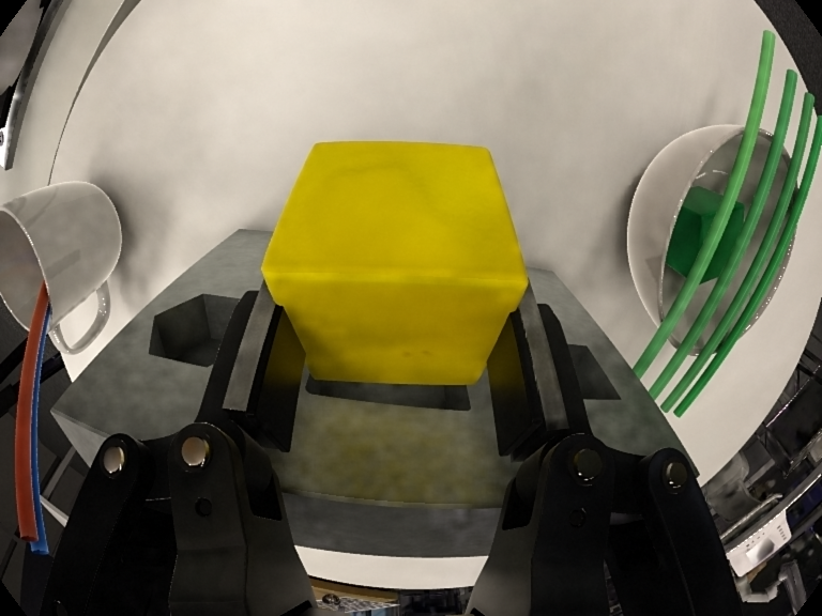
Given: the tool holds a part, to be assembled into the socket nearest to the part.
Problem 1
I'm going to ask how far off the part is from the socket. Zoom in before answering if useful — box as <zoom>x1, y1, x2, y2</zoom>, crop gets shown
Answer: <zoom>220, 100, 600, 480</zoom>
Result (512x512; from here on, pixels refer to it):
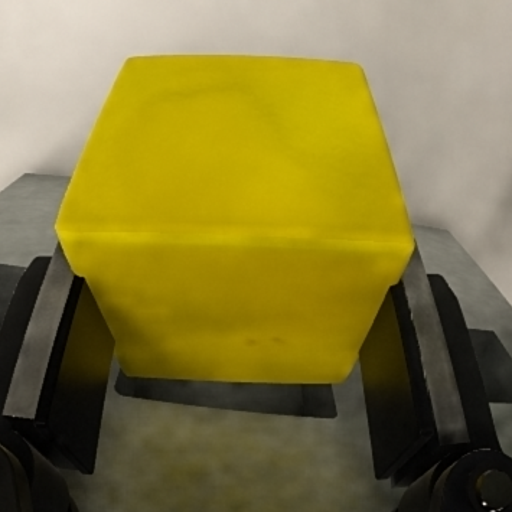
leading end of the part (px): (236, 289)
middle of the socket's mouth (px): (229, 338)
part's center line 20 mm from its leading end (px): (236, 236)
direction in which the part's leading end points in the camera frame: [-0.04, 0.57, 0.82]
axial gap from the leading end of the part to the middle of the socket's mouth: 15.1 mm
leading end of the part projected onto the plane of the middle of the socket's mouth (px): (228, 338)
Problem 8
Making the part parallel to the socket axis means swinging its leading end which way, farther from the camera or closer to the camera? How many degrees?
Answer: 25° closer
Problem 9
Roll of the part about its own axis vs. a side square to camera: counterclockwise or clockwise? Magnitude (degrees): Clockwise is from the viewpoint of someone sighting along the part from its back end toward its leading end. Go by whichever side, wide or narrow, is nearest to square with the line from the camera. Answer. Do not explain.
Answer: 2° clockwise
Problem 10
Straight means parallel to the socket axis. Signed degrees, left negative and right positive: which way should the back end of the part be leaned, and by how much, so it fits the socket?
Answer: +5°
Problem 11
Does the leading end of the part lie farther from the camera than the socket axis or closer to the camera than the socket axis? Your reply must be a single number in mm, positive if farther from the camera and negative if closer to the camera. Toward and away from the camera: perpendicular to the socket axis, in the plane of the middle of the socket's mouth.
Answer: 0.2
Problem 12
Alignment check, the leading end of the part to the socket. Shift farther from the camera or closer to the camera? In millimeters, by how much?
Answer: 0.2 mm closer
